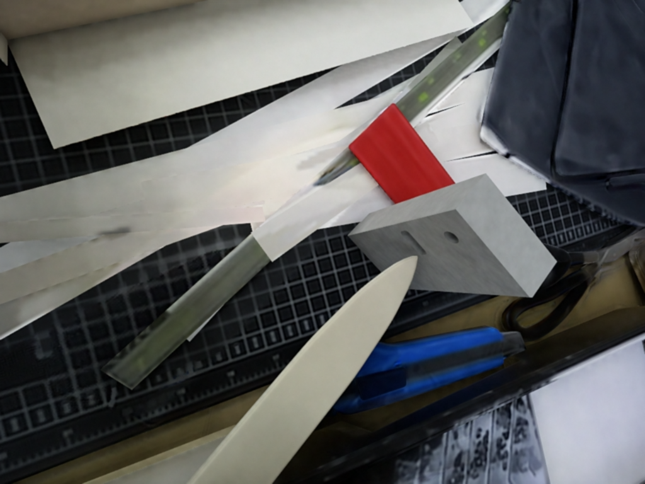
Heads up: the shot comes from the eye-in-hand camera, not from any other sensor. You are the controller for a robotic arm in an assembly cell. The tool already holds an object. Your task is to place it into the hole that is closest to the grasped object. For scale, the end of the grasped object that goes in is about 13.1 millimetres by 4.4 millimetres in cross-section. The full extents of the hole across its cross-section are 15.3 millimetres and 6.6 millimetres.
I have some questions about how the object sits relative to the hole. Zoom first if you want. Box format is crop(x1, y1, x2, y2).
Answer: crop(340, 210, 480, 350)
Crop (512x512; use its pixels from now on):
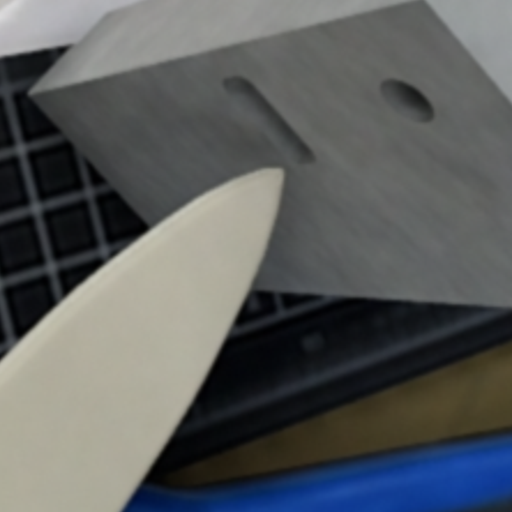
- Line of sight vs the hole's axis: 65 degrees
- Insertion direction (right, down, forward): [0.66, -0.69, 0.29]
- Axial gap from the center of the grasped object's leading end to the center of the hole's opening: 2.9 mm

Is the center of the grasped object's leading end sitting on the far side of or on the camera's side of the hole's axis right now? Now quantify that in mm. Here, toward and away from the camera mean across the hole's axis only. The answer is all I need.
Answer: 3.5 mm to the far side
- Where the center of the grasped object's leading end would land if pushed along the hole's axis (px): (291, 153)
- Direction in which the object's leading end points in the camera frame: [0.65, -0.69, 0.31]

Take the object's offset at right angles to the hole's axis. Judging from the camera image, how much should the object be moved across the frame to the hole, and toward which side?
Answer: 4.8 mm toward the left

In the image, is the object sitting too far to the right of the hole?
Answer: Yes
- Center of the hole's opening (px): (268, 120)

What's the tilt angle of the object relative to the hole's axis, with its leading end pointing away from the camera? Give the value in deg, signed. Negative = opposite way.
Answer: 1
